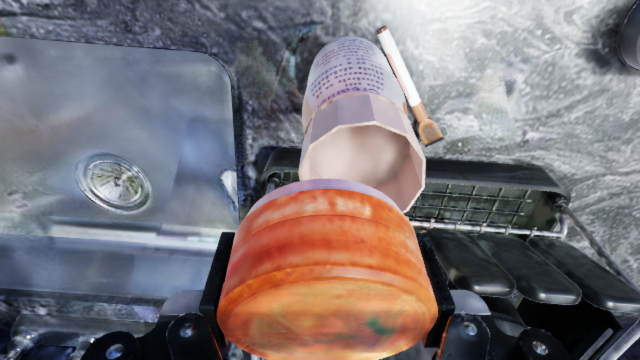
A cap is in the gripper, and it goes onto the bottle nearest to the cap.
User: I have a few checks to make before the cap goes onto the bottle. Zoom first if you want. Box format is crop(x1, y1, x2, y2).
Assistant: crop(170, 30, 500, 360)
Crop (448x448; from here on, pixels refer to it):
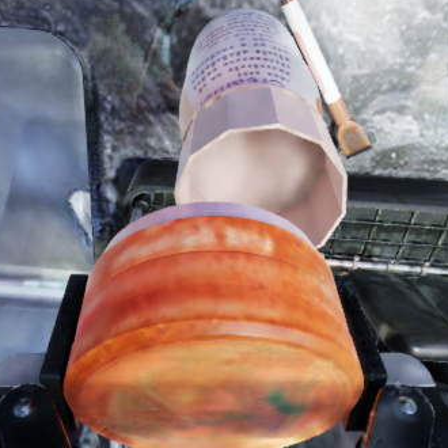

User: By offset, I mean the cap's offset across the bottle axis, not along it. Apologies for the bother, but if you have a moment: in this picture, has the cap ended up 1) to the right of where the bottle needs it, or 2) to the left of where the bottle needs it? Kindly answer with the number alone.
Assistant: 2

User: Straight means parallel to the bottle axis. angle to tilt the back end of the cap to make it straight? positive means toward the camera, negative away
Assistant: +10°

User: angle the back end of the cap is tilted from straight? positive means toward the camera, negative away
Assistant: -10°

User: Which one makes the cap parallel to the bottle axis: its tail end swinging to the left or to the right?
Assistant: Left

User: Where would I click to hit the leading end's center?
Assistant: (209, 279)

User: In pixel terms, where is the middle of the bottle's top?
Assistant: (260, 203)

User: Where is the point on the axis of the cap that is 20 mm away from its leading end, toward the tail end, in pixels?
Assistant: (211, 340)

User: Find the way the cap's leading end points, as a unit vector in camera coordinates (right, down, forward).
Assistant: [-0.02, -0.70, 0.72]

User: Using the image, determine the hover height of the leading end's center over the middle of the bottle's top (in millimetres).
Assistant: 41.6

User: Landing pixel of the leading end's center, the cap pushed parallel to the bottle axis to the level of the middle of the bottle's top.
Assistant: (212, 202)
